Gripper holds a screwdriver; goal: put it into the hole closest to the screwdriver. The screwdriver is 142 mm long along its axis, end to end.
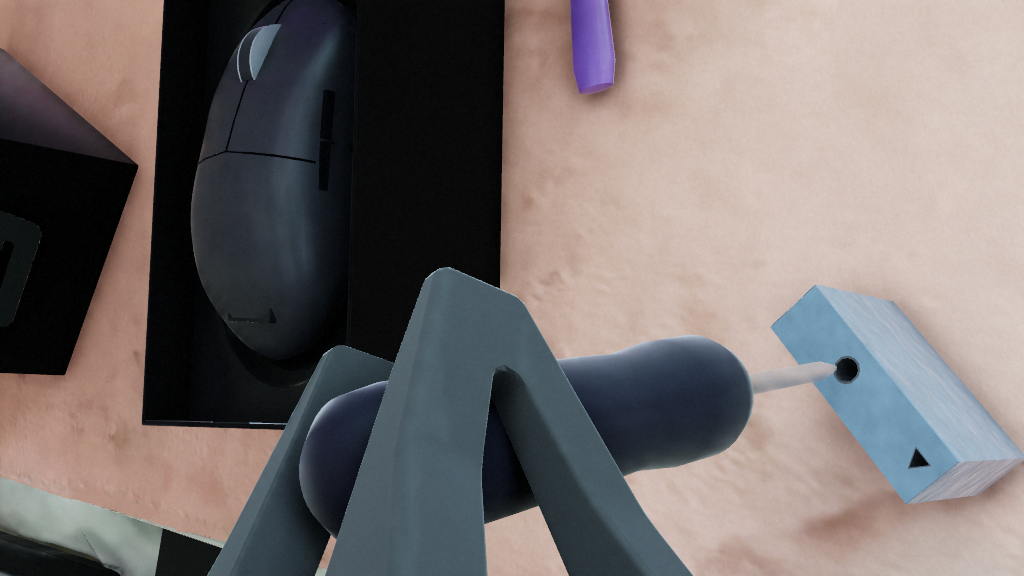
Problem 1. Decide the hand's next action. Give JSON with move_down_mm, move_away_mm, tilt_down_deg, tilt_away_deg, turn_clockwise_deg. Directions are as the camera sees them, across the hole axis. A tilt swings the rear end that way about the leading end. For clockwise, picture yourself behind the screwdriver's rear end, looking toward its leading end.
{"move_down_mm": 0.2, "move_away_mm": 4.0, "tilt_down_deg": -7, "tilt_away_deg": 2, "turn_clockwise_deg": 0}
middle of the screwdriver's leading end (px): (834, 368)
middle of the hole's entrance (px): (846, 369)
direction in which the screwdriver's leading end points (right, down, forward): [0.63, -0.03, 0.78]
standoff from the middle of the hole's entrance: 0.0148 m
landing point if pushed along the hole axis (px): (863, 370)
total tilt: 8°
